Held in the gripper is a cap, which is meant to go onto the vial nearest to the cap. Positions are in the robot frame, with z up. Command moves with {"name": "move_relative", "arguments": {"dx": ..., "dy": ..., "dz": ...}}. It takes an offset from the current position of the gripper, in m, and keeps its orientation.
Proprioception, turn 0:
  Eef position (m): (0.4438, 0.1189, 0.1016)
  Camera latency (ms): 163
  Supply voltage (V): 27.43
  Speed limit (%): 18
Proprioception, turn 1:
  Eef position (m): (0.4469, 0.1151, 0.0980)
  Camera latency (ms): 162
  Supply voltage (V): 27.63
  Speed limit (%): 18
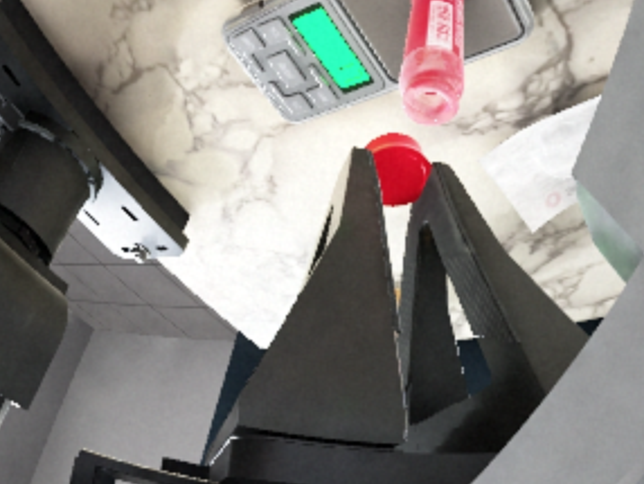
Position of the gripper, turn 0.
(0.4438, 0.1189, 0.1016)
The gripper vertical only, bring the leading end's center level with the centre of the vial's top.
{"name": "move_relative", "arguments": {"dx": 0.0000, "dy": 0.0000, "dz": -0.0160}}
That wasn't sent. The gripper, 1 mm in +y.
{"name": "move_relative", "arguments": {"dx": 0.0000, "dy": 0.0010, "dz": 0.0000}}
